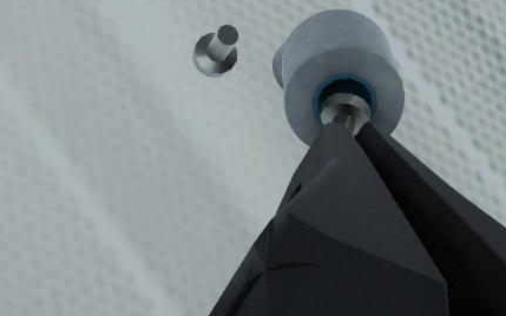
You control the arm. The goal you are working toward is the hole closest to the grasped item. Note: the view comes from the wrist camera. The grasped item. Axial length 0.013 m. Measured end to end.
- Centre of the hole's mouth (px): (344, 103)
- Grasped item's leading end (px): (346, 109)
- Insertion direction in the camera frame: [-0.04, -0.44, 0.90]
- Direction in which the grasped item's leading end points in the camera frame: [0.16, -0.76, 0.63]
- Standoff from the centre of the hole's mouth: 2.3 mm

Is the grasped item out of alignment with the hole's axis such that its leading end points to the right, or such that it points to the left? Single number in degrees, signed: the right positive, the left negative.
15.5

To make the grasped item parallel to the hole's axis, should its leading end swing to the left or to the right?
Left

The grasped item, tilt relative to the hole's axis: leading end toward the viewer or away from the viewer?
Toward

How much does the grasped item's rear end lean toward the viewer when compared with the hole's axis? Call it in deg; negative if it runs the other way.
-21.9
